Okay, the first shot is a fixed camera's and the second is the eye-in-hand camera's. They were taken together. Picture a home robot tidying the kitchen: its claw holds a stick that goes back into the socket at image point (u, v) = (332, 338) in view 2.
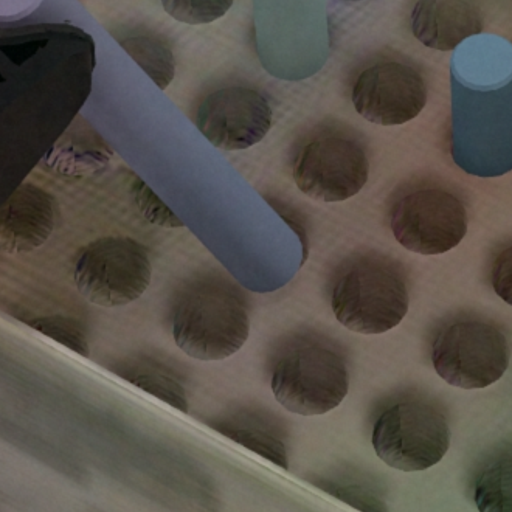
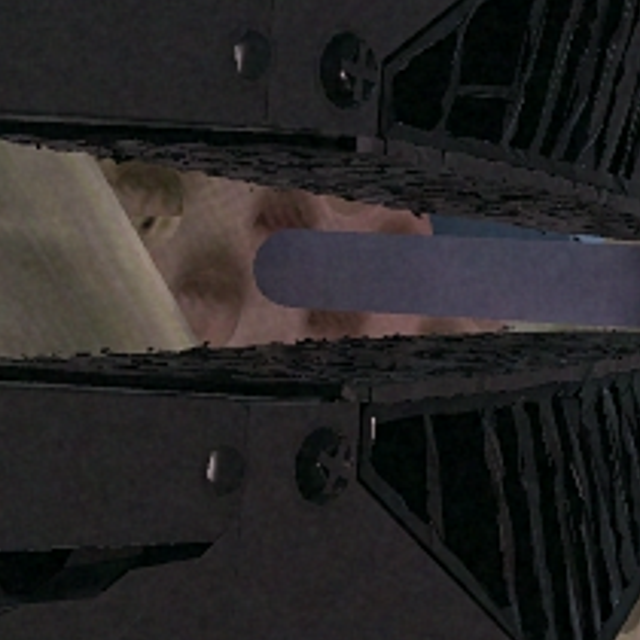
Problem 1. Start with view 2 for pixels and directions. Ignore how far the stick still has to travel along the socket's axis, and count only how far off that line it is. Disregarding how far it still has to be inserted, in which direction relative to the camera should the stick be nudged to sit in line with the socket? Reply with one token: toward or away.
away
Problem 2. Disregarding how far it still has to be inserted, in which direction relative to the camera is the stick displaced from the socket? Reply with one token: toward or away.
toward
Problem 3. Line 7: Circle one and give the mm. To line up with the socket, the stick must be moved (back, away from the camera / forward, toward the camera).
Back, away from the camera, 9.9 mm
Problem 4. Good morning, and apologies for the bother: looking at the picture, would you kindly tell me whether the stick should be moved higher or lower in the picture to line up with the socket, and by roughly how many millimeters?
Lower, by 7.5 mm
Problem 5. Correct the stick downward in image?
Yes
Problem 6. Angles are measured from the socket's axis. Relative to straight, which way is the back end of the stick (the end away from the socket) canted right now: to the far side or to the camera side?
Camera side
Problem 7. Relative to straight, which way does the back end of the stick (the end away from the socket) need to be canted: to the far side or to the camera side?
Far side
